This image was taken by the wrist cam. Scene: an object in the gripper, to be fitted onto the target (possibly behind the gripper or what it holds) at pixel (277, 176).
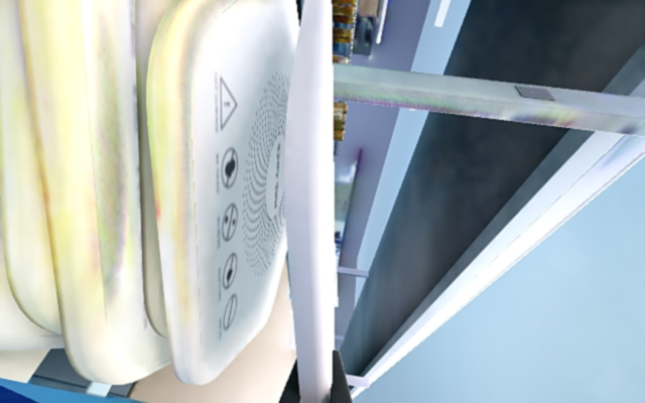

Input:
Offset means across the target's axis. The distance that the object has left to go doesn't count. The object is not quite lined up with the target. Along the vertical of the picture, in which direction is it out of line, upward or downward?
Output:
Downward
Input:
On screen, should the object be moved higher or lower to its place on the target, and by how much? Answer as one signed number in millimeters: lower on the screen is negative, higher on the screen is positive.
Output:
+19 mm
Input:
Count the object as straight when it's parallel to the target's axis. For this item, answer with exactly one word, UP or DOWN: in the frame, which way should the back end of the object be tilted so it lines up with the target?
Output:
DOWN
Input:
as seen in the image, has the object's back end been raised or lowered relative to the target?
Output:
it's been raised.
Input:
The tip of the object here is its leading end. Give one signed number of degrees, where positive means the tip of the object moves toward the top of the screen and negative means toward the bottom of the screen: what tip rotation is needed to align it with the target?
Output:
8
